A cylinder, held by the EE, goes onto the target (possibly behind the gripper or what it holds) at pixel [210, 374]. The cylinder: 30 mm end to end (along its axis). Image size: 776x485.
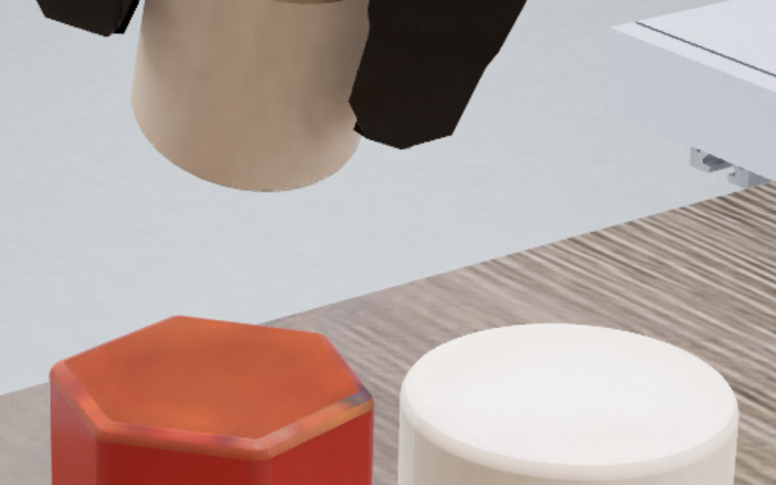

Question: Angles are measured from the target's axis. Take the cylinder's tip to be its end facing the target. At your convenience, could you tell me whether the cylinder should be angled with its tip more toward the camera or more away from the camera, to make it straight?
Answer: Toward
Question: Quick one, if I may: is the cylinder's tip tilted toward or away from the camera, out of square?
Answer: Away
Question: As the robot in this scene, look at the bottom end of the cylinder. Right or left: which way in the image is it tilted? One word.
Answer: left
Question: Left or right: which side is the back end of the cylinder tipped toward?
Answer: Right
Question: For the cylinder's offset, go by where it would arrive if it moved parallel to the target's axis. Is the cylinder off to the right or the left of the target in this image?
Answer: The right
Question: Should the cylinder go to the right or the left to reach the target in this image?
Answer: The left
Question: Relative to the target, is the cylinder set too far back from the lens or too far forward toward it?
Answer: Too far forward toward the lens, 1.3 mm.
